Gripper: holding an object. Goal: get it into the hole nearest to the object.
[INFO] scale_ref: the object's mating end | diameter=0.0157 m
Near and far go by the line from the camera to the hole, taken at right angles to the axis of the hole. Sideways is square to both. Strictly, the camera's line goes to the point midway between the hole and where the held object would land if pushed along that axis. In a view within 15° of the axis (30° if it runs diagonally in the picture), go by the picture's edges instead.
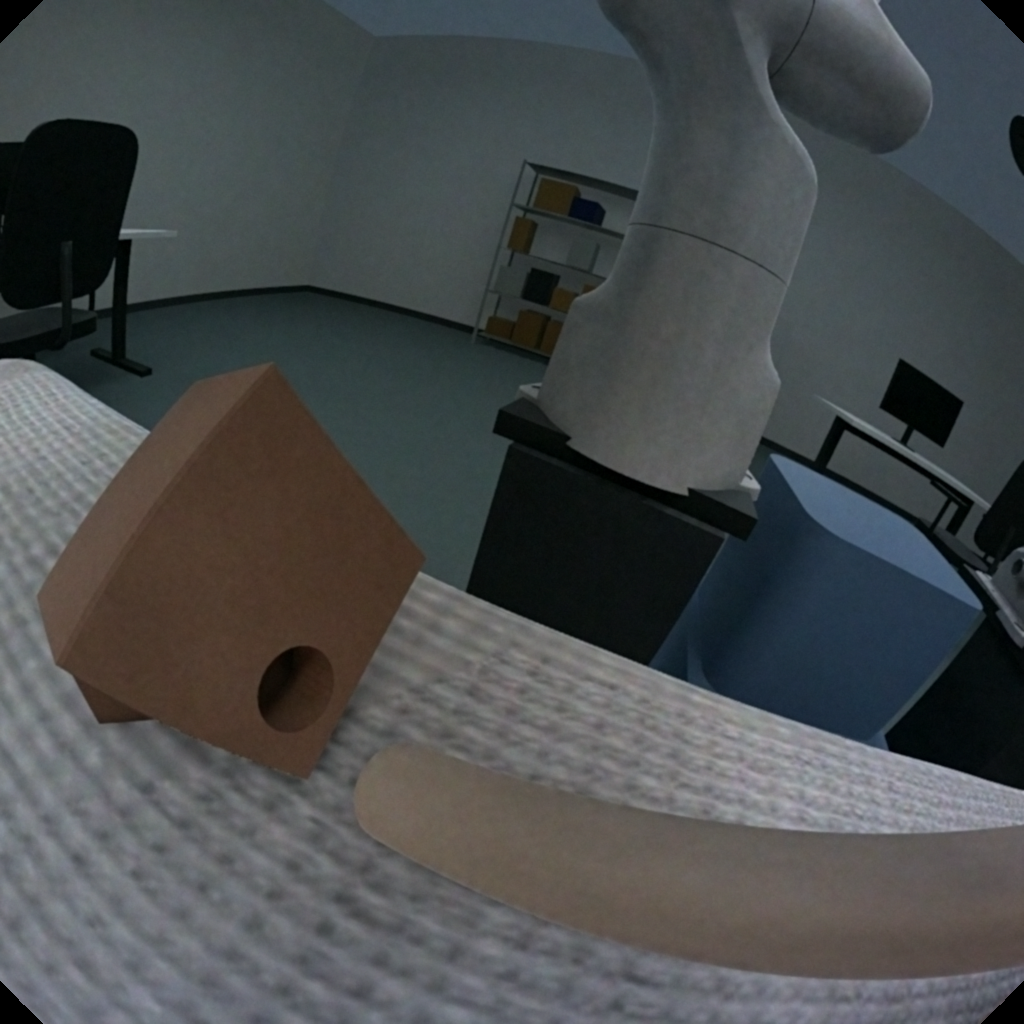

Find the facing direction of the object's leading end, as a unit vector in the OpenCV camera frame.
[-0.84, 0.02, 0.54]
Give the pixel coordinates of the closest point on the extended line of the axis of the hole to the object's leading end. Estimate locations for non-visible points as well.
(402, 752)
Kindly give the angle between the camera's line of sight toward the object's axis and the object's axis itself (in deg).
49°
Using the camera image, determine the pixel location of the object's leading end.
(388, 787)
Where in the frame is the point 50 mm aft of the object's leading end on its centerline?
(763, 899)
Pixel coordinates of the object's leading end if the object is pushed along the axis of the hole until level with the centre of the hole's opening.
(285, 719)
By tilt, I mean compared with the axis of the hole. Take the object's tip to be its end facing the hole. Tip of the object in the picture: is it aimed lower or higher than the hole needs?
lower
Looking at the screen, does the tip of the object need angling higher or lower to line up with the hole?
Higher
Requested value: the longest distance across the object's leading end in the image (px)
98 px
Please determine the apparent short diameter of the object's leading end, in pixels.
69 px
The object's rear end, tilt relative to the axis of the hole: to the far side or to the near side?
near side
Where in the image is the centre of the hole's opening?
(297, 690)
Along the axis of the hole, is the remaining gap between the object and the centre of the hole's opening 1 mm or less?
no
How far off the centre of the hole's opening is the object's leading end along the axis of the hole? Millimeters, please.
25.3 mm
